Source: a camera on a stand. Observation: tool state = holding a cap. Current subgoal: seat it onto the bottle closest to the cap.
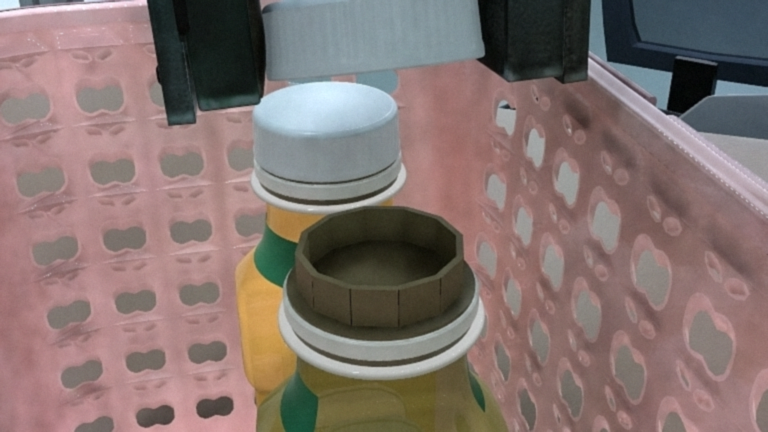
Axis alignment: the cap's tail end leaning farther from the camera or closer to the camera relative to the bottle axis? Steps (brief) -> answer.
If it were straight, the cap would be seen about 71° from end-on
It's seen about 88° from end-on
Its tail end leans 88 - 71 = 17° farther from the camera, so its bottom points closer to the camera
Answer: farther

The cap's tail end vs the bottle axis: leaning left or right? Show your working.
Bottom at (375, 68)
10 mm back along its center line: (369, 11)
If it were straight, that would be at (375, 12)
The difference has a component of 5.5 px left
At about 5.72 px/mm, that's 5.5 / 5.72 = 1.0 mm
Its tail end leans asin(1.0 / 10) = 6° that way, so its bottom points right
Answer: left

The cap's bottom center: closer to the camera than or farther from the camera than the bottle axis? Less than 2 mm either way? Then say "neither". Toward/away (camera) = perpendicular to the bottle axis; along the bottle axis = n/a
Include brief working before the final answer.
Bottom at (375, 68), bottle at (380, 243)
Gap along the axis ≈ 34.4 mm
Pushed straight on, it lands at (378, 234)
Its miss has a component of 8.7 px farther from the camera
Scale that way ≈ 2.57 px/mm
Offset = 8.7 / 2.57 = 3.4 mm
Answer: farther

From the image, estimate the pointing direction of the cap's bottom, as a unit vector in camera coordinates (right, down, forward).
[0.11, 0.97, 0.21]

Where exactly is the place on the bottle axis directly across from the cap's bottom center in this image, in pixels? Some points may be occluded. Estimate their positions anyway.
(377, 74)
